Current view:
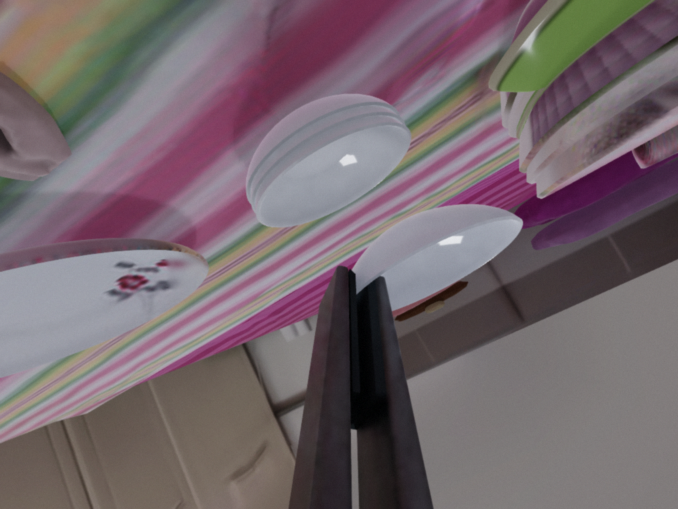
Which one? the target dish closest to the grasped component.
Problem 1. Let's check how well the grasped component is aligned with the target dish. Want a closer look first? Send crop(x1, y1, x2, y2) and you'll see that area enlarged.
crop(200, 0, 610, 410)
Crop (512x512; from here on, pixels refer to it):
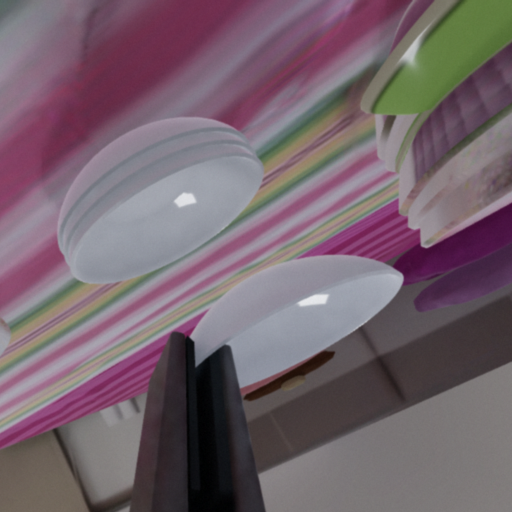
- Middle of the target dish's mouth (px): [169, 228]
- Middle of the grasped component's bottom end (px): [260, 296]
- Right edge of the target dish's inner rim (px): [259, 174]
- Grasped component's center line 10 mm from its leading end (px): [274, 320]
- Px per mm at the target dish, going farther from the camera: 1.0
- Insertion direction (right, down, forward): [-0.46, -0.87, 0.17]
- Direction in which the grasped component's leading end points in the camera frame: [-0.39, -0.84, 0.38]
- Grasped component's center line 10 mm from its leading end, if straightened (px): [274, 321]
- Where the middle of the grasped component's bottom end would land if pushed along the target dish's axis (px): [207, 204]
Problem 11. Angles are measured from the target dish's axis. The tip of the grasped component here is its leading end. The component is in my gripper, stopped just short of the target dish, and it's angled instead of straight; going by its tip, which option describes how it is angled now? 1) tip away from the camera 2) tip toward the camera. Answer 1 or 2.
1
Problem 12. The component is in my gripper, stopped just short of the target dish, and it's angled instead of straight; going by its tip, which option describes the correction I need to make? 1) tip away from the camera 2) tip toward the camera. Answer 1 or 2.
2
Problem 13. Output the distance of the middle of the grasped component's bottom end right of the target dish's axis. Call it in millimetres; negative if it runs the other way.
16
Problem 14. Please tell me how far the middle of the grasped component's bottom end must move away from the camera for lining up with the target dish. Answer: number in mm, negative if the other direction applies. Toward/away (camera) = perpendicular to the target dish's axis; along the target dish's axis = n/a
2
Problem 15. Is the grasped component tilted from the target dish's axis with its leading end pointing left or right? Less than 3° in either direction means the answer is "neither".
neither
